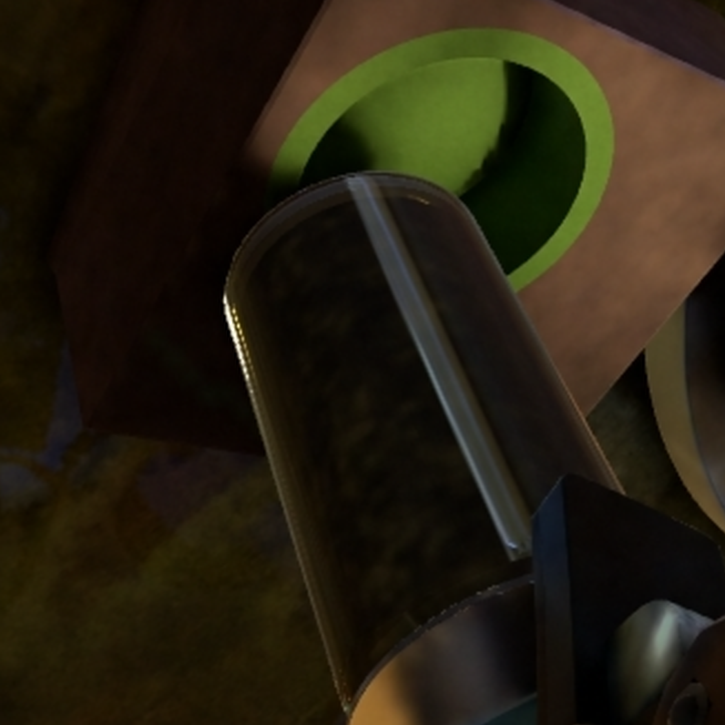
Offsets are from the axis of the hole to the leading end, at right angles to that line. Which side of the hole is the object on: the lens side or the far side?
the far side
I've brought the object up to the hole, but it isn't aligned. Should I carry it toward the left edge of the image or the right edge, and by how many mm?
The right edge, 19 mm
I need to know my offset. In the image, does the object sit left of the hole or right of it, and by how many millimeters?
Left of it, 19 mm
